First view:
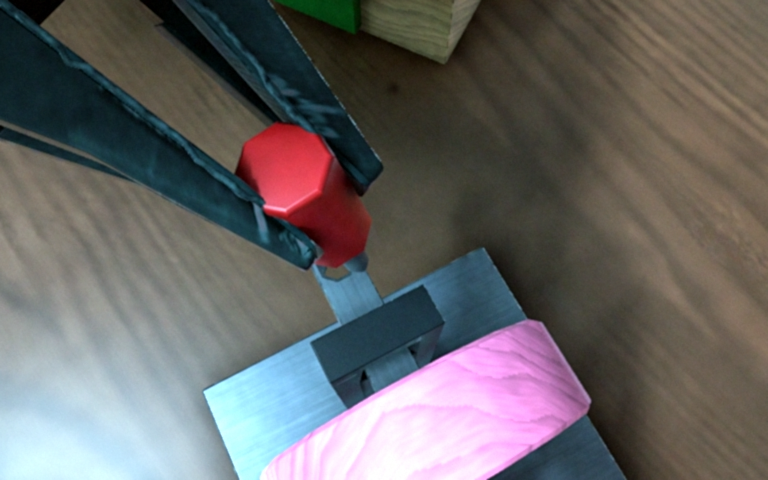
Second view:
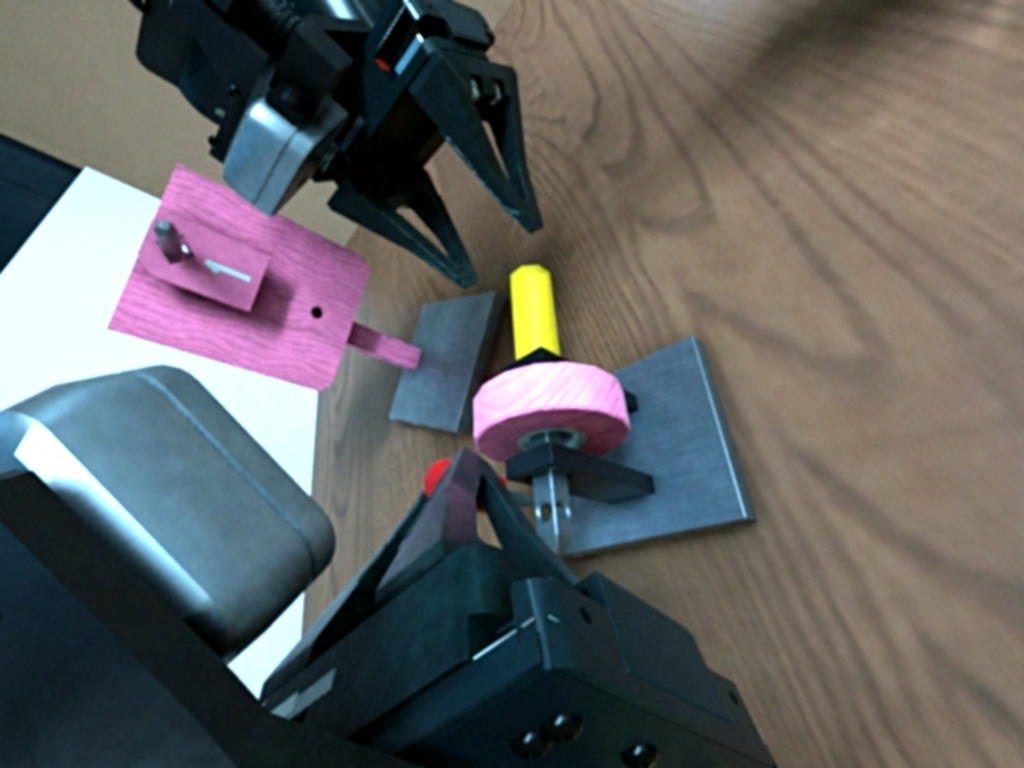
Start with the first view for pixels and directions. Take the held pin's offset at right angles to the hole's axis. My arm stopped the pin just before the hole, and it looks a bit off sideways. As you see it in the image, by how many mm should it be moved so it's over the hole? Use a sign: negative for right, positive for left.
+5.8 mm
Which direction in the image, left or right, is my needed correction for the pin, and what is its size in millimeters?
Left, 5.8 mm
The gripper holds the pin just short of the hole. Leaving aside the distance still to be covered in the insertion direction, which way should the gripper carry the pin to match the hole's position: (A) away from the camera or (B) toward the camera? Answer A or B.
A
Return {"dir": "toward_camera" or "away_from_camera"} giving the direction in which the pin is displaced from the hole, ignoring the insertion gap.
{"dir": "toward_camera"}
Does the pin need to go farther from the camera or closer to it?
Farther from the camera, by 3.1 mm.
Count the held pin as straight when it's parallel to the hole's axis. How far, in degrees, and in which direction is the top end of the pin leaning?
10° to the left
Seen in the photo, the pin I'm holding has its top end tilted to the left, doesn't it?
Yes
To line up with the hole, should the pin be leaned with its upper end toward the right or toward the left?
Its upper end should be leaned toward the right.
